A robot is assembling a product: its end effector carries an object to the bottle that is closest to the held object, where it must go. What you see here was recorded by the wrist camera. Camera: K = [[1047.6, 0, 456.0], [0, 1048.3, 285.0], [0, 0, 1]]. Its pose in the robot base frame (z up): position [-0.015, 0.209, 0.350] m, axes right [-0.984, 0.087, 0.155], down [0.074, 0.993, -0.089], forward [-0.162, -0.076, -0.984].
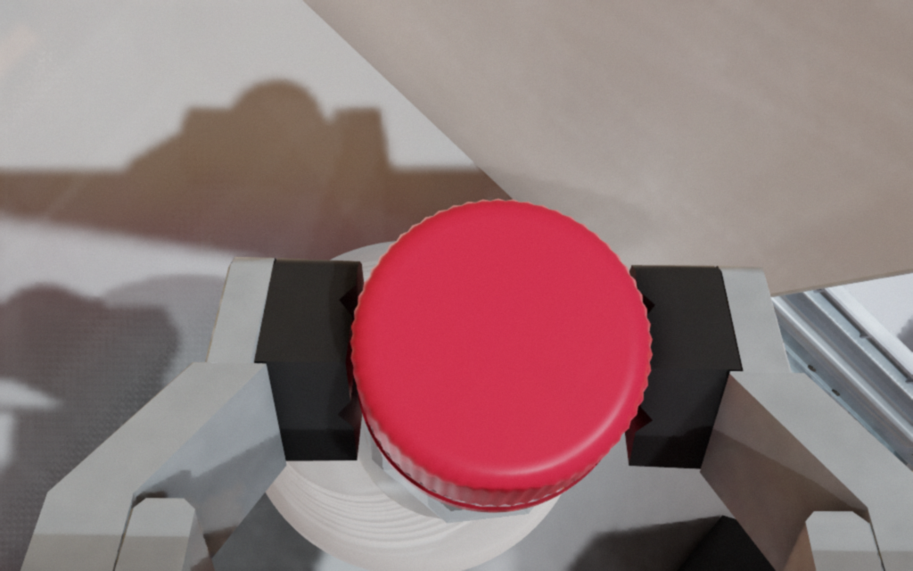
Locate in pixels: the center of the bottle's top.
(478, 418)
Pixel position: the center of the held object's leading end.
(491, 377)
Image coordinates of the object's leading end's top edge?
(489, 250)
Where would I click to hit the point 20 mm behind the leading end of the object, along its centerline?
(502, 339)
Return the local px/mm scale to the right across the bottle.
8.0
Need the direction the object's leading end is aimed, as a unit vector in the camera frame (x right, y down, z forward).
[-0.02, 0.27, 0.96]
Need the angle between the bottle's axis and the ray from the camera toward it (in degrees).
10°
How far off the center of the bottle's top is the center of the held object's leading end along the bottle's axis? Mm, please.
Unclear from nearly end-on: about 0 to 6 mm. A side view would settle it.
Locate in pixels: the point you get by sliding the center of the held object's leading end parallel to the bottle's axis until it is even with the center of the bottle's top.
(484, 377)
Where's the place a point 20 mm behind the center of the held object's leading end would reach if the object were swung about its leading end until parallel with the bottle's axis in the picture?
(528, 376)
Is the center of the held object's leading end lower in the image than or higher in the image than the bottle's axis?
higher
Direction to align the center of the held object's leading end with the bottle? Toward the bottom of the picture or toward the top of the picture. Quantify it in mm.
down, 4.9 mm
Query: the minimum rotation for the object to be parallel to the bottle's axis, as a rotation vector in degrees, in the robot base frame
[-11, -7, 0]
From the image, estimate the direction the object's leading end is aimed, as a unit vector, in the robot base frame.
[-0.11, 0.20, -0.97]
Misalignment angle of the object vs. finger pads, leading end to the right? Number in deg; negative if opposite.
-2
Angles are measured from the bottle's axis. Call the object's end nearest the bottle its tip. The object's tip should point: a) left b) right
a
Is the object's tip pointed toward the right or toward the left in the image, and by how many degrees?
Toward the right, 8°
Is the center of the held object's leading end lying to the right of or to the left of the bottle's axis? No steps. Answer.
right
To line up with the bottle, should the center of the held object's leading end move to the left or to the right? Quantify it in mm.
left, 0.8 mm
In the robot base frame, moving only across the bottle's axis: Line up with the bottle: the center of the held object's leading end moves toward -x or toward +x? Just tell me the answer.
+x
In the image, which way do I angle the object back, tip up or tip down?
Tip up
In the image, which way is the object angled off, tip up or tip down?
Tip down
